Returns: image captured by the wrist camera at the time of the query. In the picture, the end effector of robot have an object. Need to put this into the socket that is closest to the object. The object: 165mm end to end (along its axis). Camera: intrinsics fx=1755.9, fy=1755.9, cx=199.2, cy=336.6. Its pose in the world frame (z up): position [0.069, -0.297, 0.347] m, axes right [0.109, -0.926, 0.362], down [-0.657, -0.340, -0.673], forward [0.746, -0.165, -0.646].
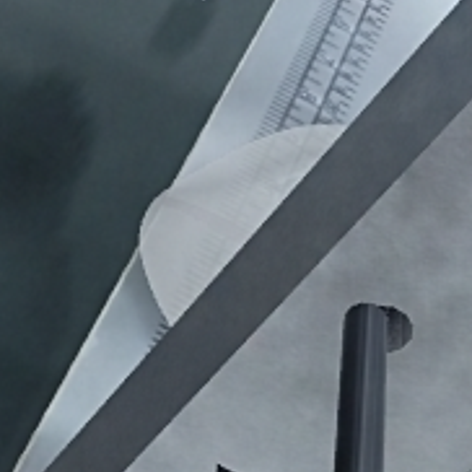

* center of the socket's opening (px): (381, 329)
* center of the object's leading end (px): (365, 321)
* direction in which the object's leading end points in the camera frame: [0.10, -0.50, 0.86]
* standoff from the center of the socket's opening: 14.8 mm
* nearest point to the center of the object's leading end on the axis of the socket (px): (378, 388)
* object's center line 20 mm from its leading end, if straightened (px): (360, 407)
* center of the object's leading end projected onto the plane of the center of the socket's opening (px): (368, 263)
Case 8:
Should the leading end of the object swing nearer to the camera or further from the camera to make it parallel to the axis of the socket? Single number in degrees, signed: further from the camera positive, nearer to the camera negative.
-11
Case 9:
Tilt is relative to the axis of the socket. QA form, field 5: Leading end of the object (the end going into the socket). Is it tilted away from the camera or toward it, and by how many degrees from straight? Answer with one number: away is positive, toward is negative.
11°
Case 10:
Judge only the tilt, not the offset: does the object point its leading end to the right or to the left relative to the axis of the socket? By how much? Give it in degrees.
1° left
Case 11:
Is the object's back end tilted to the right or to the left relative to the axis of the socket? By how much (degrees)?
1° right
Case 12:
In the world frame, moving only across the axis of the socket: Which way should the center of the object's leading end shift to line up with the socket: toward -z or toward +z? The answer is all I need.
-z
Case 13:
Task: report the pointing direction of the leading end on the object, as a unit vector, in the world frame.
[0.98, -0.06, -0.18]
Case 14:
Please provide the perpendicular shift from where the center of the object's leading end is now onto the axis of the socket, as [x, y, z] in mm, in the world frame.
[0.0, -8.1, -12.2]
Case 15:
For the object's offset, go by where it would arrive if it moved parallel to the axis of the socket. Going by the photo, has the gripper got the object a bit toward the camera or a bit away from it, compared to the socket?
A bit toward the camera, 14.3 mm.
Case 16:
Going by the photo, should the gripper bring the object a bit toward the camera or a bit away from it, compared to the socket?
A bit away from the camera, 14.3 mm.
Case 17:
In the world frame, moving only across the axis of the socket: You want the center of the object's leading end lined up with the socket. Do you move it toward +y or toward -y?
-y
